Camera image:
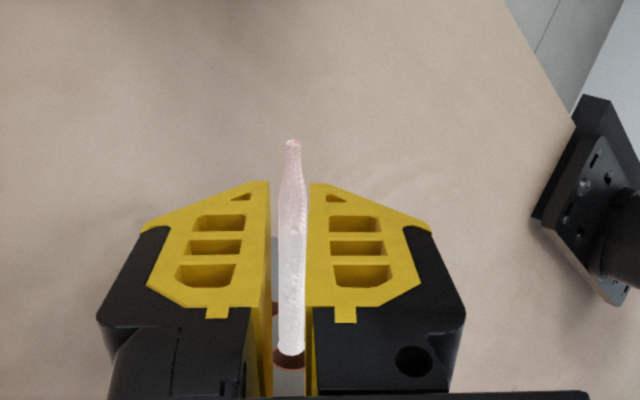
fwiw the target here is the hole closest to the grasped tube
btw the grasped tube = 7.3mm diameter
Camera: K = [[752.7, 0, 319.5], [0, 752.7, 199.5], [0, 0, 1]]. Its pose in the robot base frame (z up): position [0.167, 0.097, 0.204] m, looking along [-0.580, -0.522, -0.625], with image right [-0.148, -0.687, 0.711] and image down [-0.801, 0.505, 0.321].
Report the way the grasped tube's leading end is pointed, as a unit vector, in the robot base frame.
[-0.98, 0.16, -0.09]
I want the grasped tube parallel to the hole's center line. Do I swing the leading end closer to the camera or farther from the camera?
Closer
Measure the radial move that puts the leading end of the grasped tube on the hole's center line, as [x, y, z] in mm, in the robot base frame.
[-0.6, -1.5, -1.3]
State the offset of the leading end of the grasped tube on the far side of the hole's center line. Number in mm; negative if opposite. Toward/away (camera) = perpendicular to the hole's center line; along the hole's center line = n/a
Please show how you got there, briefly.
Leading end at (291, 345), hole at (290, 357)
Gap along the axis ≈ 5.1 mm
Pushed straight in, it lands at (289, 362)
Its miss has a component of 4.3 px closer to the camera
Scale that way ≈ 2.06 px/mm
Offset = 4.3 / 2.06 = 2.1 mm
So: -2.1
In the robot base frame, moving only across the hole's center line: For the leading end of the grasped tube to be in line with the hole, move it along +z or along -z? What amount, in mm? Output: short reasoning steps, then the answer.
Move right ≈ 0.1 mm, along [-0.24, -0.64, 0.73]
Move farther from the camera ≈ 2.1 mm, along [-0.25, -0.68, -0.69]
z: 0.1 × 0.73 + 2.1 × -0.69 = -1.4 mm
So: 1.4 mm -z
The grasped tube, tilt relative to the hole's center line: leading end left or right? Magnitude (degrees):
4° right
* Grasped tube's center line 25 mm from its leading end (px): (292, 272)
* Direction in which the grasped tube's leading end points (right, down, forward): [-0.03, 0.84, 0.54]
